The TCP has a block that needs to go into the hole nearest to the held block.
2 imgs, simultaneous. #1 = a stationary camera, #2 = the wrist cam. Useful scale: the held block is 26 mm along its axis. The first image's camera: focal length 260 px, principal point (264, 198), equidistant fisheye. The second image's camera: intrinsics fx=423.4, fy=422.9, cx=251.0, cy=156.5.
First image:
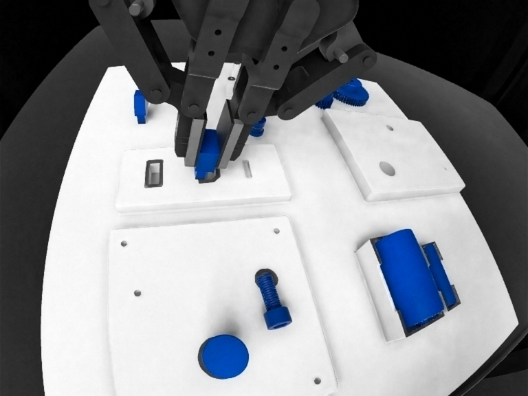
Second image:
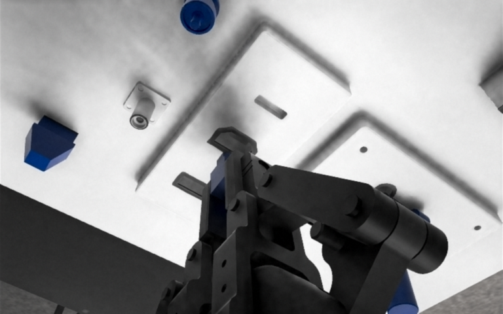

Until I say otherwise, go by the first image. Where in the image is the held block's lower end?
(200, 169)
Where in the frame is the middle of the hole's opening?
(208, 169)
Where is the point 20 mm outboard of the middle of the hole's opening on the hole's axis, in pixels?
(209, 148)
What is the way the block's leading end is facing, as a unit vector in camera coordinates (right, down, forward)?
[-0.35, 0.56, 0.75]
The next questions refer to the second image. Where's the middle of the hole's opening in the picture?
(235, 144)
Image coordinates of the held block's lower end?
(235, 162)
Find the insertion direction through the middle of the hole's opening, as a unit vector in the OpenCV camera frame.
[0.04, -0.63, 0.78]
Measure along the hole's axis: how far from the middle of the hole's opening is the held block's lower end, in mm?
5.1 mm
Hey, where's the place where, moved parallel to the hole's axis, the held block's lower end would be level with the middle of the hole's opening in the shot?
(235, 156)
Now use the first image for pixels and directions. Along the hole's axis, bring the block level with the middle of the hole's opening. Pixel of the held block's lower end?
(200, 174)
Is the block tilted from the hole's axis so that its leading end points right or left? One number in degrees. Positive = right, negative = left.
-9
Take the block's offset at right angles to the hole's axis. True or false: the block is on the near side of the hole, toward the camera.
True
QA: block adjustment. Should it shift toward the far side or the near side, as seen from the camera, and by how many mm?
Far side, 5.0 mm
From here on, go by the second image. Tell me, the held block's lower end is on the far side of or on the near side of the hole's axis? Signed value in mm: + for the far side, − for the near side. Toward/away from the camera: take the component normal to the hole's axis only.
7.3
